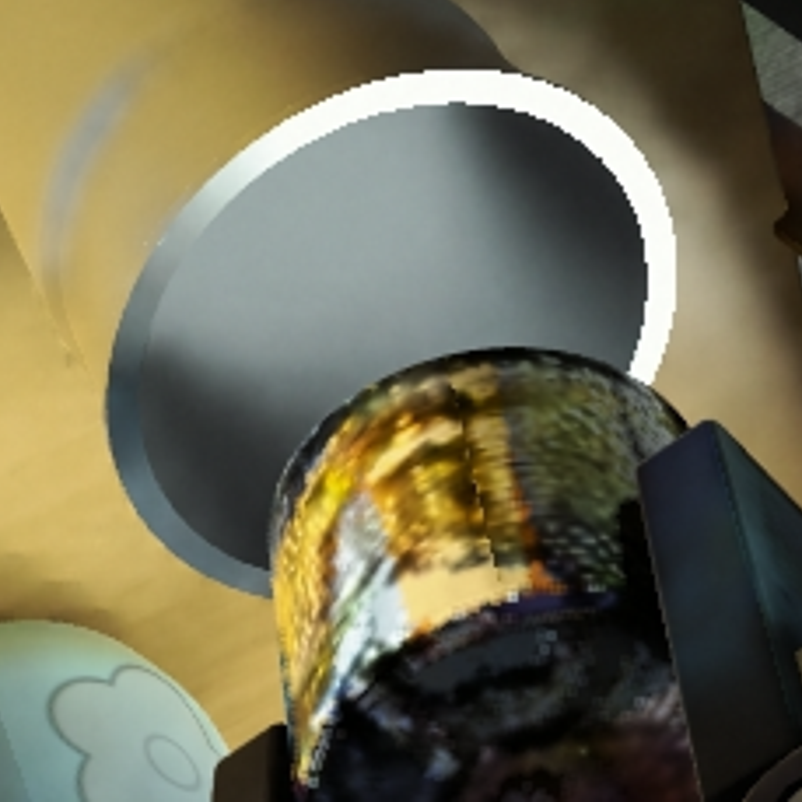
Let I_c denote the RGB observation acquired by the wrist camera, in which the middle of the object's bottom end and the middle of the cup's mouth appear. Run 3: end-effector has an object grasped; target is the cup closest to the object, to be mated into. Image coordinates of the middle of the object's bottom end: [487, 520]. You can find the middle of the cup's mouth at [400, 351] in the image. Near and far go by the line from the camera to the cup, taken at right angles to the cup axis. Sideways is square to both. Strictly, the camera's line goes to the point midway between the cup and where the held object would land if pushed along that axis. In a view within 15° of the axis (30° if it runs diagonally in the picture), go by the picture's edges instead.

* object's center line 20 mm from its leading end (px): [532, 693]
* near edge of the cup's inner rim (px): [261, 167]
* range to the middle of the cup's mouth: 19.4 cm
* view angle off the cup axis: 40.1°
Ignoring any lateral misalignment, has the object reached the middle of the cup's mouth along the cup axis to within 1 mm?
no
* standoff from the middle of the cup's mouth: 22.9 mm
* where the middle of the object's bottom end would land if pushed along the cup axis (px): [382, 379]
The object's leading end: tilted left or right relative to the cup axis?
right
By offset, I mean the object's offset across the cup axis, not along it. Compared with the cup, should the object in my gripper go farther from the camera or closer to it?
It should go closer to the camera.
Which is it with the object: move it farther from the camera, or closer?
Move it closer to the camera, 1.5 mm.
